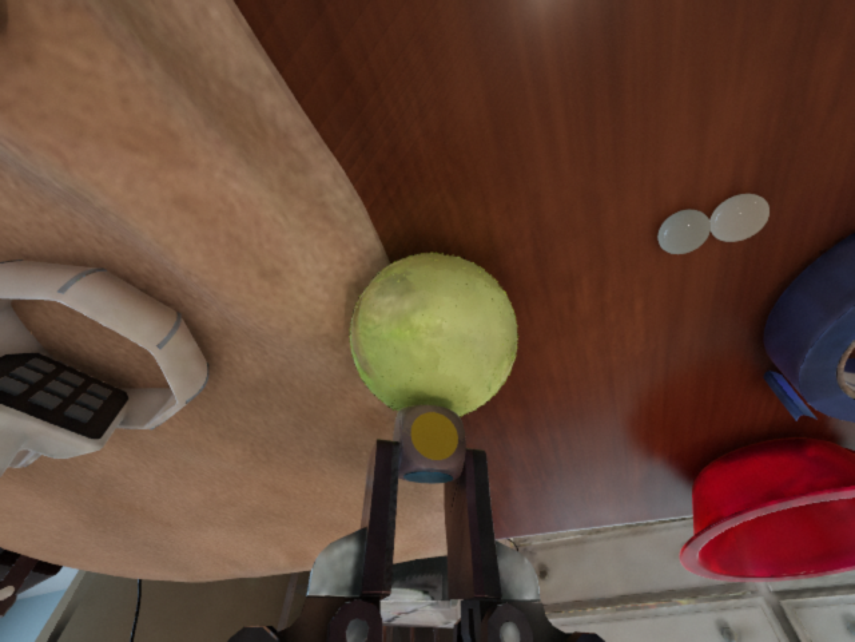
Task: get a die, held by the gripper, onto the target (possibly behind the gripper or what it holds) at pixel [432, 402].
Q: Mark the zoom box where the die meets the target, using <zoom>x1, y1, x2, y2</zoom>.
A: <zoom>340, 370, 500, 530</zoom>
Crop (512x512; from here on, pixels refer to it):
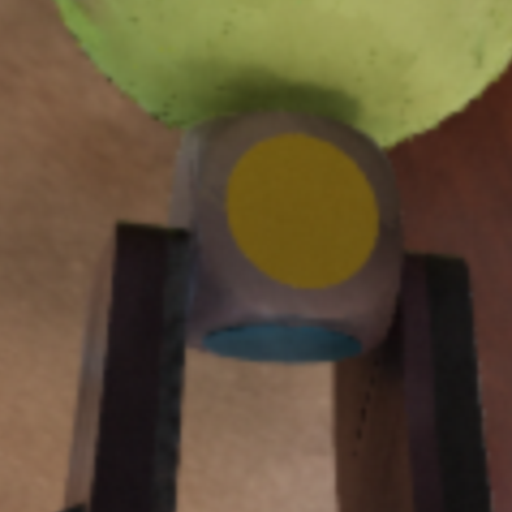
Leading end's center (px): (276, 143)
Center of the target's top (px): (294, 102)
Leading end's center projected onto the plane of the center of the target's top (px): (277, 118)
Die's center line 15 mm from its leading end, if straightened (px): (273, 277)
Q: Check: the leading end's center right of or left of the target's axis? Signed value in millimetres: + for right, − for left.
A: -1.8
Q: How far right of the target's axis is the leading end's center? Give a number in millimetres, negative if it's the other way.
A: -1.8
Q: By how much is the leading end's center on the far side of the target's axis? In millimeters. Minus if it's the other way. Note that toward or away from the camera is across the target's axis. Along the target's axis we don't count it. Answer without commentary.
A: 2.7
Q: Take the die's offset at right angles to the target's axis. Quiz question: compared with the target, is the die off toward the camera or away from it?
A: Away from it
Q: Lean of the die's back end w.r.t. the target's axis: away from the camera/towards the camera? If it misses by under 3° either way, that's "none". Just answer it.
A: Away
